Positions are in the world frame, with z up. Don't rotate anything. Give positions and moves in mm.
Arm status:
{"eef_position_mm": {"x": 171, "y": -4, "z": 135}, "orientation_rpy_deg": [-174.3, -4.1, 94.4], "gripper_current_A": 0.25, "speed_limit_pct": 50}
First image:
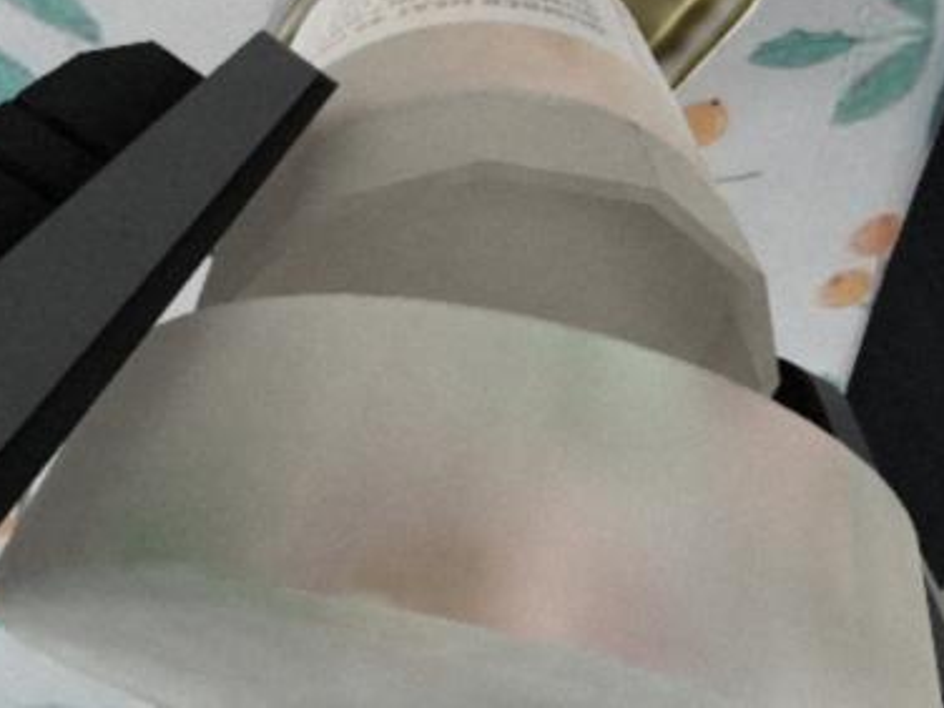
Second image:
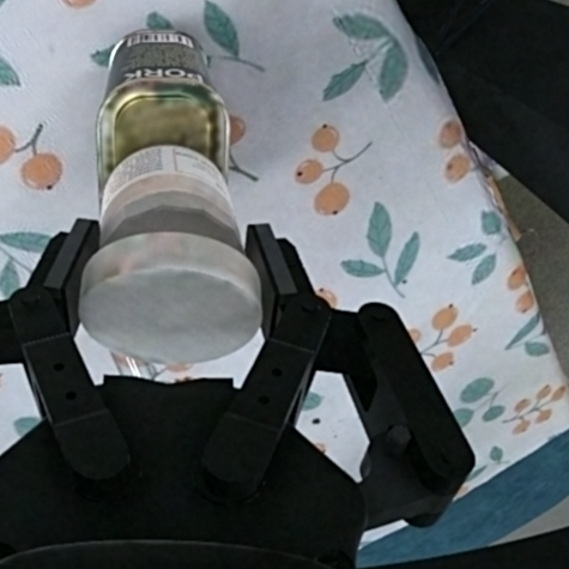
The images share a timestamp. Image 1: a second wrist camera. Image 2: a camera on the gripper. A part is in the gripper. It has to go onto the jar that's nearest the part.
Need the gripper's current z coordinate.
135 mm

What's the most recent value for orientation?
[-174.3, -4.1, 94.4]

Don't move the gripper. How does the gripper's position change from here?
{"x": 0, "y": 0, "z": 0}
